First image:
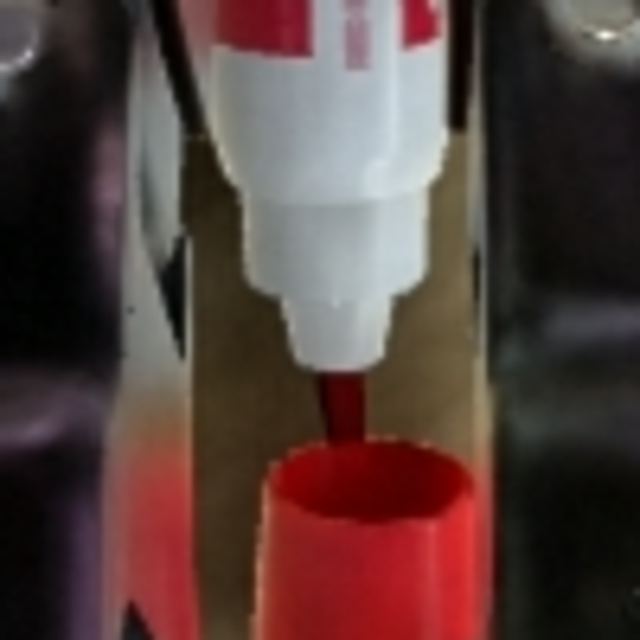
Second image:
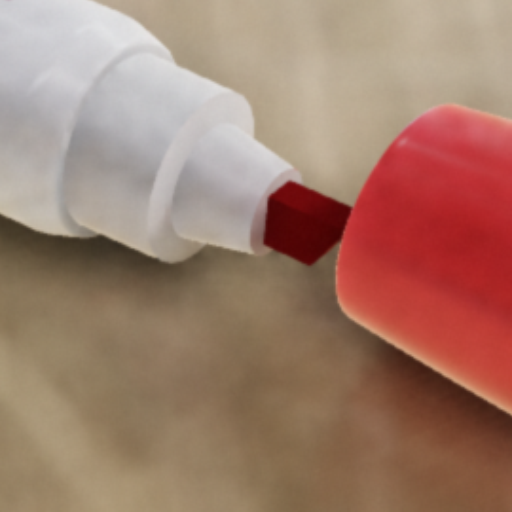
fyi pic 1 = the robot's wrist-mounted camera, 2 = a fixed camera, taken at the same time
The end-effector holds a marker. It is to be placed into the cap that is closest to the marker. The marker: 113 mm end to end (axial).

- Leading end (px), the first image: (344, 437)
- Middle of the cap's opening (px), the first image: (370, 481)
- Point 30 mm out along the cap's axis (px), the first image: (366, 87)
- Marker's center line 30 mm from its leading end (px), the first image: (331, 45)
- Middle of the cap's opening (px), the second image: (404, 213)
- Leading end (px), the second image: (355, 237)
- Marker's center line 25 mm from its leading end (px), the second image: (71, 111)
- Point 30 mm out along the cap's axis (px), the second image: (63, 65)
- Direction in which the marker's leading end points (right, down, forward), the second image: [0.76, 0.47, -0.44]
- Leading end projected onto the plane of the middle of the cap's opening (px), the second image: (388, 252)
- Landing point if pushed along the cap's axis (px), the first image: (344, 469)
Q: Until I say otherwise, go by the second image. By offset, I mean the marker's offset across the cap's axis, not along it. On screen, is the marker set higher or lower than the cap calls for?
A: lower
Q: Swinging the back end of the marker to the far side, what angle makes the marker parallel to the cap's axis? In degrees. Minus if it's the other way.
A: 1
